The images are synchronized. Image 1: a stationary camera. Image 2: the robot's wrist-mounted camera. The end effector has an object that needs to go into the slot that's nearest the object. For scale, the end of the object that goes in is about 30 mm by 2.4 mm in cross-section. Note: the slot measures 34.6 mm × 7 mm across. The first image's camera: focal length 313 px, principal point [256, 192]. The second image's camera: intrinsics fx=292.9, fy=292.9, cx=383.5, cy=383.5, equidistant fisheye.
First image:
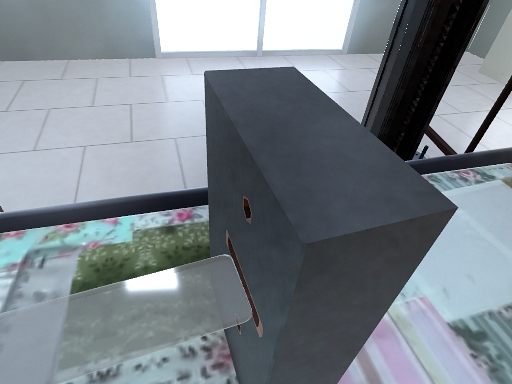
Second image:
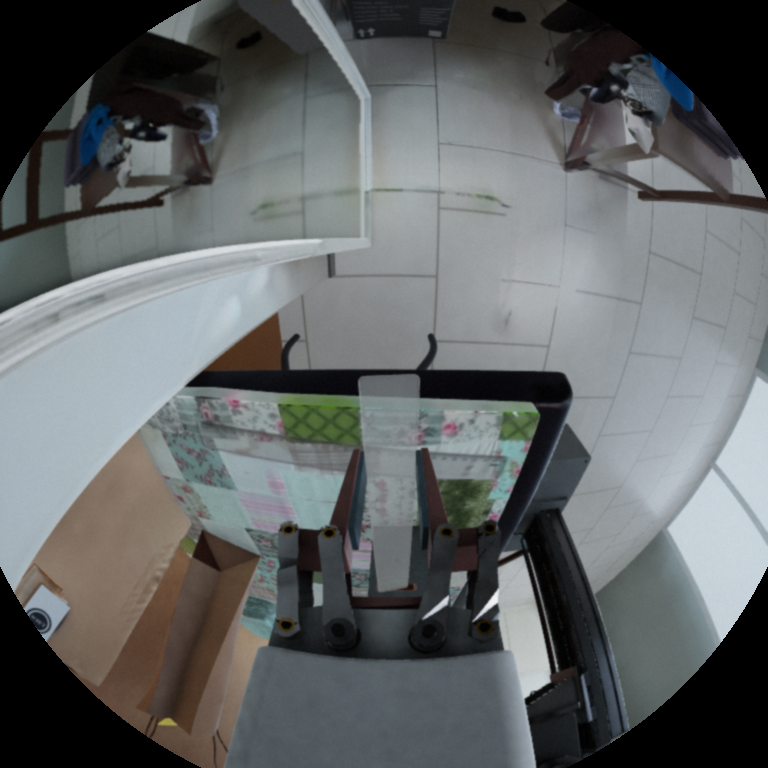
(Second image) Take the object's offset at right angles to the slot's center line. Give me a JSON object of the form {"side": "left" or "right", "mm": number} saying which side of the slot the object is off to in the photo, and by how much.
{"side": "left", "mm": 3.6}
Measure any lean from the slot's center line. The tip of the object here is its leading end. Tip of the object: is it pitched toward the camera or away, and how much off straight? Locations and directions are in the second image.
Toward, 5°
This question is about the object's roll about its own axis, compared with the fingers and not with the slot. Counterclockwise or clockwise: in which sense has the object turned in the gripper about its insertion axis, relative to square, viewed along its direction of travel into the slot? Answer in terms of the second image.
Counterclockwise
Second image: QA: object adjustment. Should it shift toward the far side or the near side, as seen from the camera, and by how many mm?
Far side, 2.8 mm
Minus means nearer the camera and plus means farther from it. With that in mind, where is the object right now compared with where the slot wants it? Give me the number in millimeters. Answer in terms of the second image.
-2.8 mm
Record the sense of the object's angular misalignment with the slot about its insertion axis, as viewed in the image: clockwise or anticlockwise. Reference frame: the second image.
anticlockwise
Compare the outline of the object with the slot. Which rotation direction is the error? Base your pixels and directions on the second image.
Counterclockwise
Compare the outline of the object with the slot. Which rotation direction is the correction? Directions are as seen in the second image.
Clockwise
